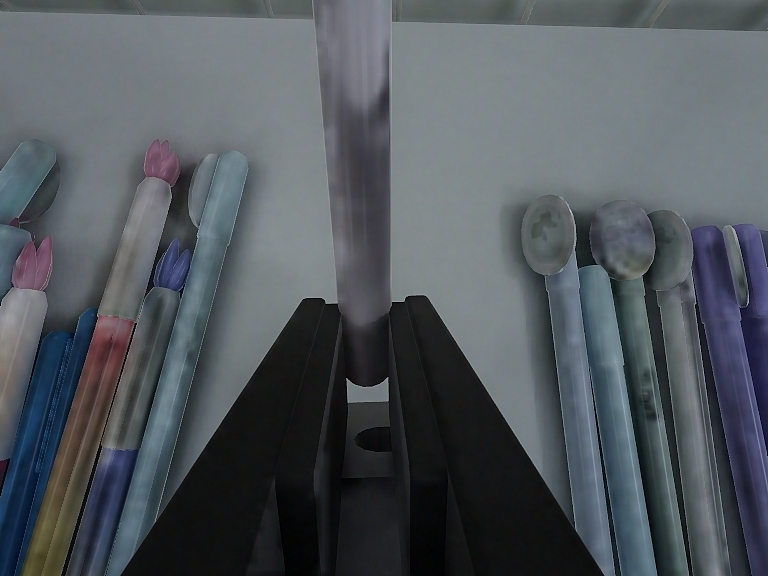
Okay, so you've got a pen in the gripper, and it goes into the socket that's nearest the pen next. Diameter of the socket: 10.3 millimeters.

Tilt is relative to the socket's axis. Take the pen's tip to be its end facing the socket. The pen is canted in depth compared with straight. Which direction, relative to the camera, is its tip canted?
Away from the camera

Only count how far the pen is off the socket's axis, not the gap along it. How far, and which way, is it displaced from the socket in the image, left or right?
3 mm left

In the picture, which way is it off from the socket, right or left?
left

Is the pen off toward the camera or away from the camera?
away from the camera

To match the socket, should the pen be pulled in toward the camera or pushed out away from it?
Pulled in
